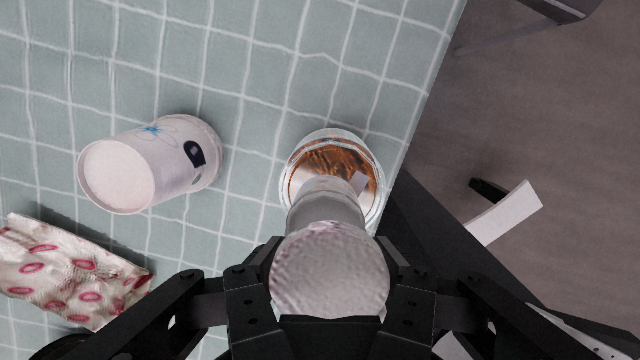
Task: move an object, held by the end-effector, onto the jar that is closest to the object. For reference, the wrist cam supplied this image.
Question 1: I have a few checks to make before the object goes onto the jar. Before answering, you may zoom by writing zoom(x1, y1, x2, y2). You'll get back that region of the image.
zoom(210, 160, 390, 340)
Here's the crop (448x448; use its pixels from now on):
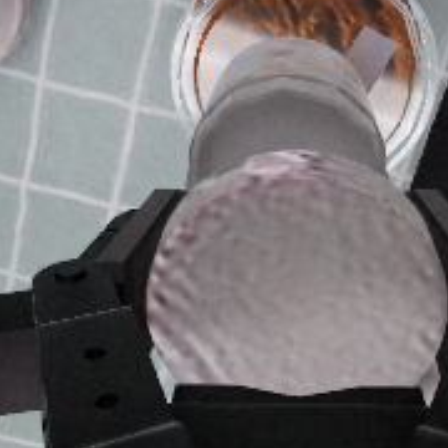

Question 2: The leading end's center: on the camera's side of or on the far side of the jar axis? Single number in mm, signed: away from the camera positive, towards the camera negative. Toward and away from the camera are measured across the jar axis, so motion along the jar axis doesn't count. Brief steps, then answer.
Leading end at [295, 277], jar at [286, 183]
Gap along the axis ≈ 32.0 mm
Pushed straight on, it lands at [296, 194]
Its miss has a component of 10.2 px away from the camera
Scale that way ≈ 3.73 px/mm
Offset = 10.2 / 3.73 = 2.7 mm
Answer: 2.7

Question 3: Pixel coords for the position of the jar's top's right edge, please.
[389, 186]

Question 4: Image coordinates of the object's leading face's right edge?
[436, 280]

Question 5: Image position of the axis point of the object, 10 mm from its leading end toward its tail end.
[296, 311]

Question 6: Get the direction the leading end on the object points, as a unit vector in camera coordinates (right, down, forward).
[0.03, -0.29, 0.96]

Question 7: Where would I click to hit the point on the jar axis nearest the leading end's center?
[283, 264]
